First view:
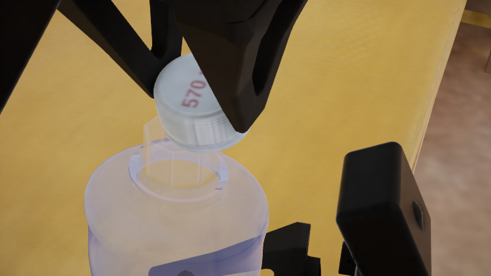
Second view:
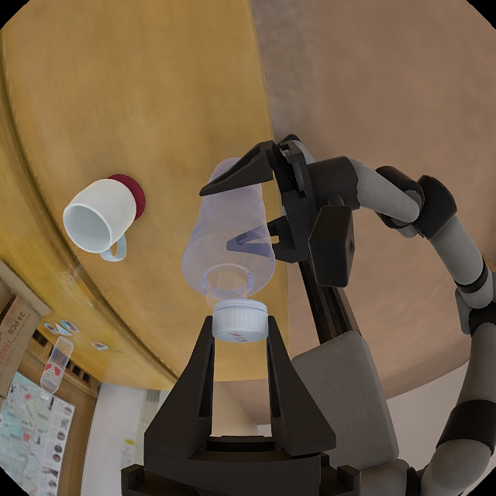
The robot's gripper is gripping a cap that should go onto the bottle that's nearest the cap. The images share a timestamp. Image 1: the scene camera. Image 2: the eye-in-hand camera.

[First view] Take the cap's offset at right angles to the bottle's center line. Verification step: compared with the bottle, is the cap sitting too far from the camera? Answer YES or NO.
NO

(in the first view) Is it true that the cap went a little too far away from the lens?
No

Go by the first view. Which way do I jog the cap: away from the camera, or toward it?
away

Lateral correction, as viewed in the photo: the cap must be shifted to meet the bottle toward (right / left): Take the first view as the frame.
Left

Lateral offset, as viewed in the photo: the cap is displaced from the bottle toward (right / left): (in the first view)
Right

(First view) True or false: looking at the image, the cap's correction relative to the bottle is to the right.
False

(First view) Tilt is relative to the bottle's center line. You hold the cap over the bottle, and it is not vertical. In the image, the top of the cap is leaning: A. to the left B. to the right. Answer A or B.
A

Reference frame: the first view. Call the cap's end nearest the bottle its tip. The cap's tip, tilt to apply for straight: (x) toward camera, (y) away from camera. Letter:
x

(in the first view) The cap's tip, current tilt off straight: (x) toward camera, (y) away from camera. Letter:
y
